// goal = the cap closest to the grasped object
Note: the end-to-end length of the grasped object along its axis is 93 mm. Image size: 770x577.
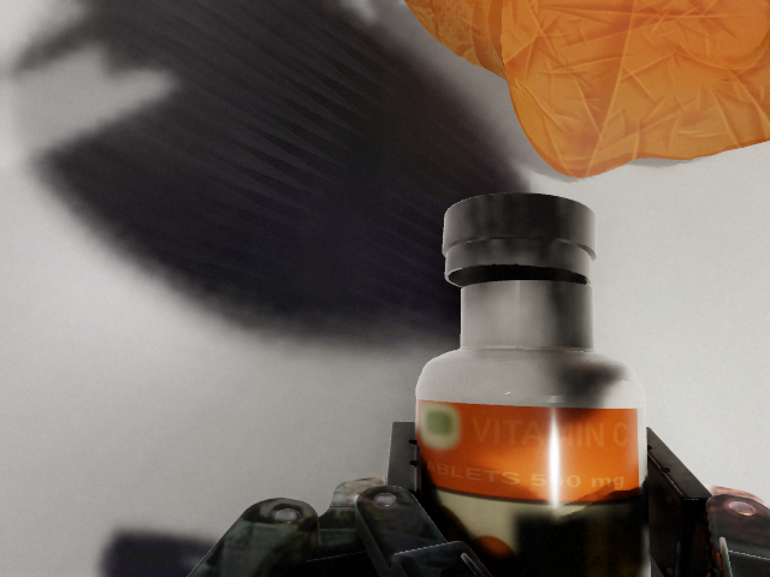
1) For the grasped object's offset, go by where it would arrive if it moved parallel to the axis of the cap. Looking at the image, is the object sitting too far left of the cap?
No
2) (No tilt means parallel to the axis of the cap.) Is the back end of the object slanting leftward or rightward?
It slants rightward.
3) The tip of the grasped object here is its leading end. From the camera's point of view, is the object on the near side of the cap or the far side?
The near side.
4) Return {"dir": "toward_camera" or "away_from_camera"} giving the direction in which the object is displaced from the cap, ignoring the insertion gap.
{"dir": "toward_camera"}
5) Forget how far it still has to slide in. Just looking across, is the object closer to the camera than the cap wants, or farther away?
closer
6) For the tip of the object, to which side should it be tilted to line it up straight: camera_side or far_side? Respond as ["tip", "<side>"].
["tip", "far_side"]
